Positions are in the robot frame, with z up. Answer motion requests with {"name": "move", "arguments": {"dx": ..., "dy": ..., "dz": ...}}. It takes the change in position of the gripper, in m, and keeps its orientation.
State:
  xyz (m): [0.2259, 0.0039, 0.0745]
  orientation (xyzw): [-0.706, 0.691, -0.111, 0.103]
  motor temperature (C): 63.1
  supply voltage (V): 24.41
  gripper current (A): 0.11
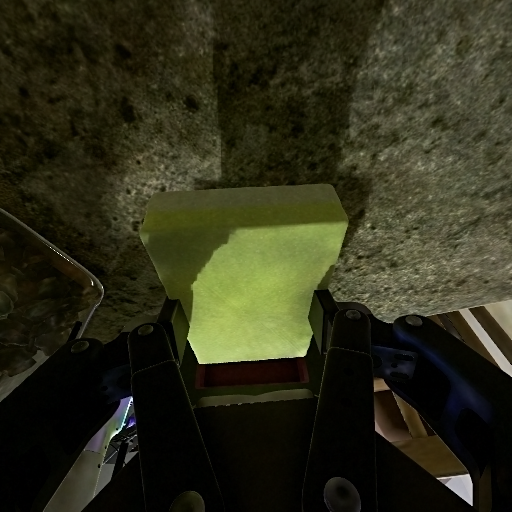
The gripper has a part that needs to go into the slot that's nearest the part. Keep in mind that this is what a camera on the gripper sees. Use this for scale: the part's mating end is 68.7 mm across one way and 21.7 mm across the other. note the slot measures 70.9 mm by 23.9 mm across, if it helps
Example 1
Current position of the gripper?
[0.2259, 0.0039, 0.0745]

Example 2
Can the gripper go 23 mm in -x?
{"name": "move", "arguments": {"dx": -0.0230, "dy": 0.0000, "dz": 0.0000}}

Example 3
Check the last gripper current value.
0.11 A
